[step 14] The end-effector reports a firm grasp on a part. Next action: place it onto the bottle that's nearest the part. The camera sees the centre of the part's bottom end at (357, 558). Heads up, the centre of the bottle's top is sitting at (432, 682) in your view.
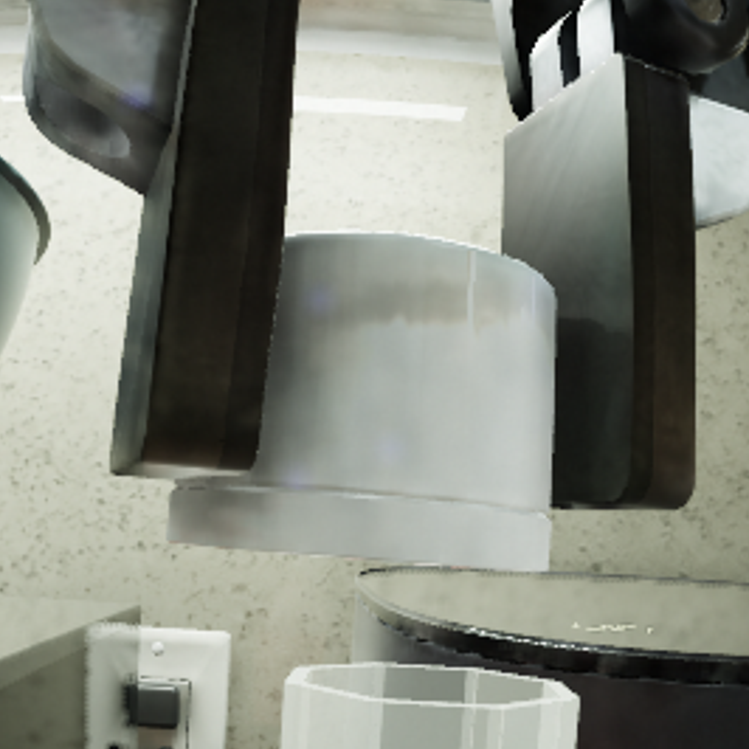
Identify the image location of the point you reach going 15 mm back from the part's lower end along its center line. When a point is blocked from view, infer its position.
(370, 375)

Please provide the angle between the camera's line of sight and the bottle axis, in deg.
82.3

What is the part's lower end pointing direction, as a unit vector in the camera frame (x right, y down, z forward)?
[-0.08, 1.00, 0.01]

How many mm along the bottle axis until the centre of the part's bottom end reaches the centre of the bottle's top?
10.0 mm

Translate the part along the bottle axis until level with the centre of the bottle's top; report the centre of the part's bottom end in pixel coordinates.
(350, 680)

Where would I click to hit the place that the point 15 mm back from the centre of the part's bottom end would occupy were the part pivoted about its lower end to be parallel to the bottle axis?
(366, 375)

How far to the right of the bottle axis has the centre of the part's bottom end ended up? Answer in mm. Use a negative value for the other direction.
-6.8

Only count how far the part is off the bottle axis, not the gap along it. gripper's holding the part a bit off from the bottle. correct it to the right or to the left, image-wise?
to the right
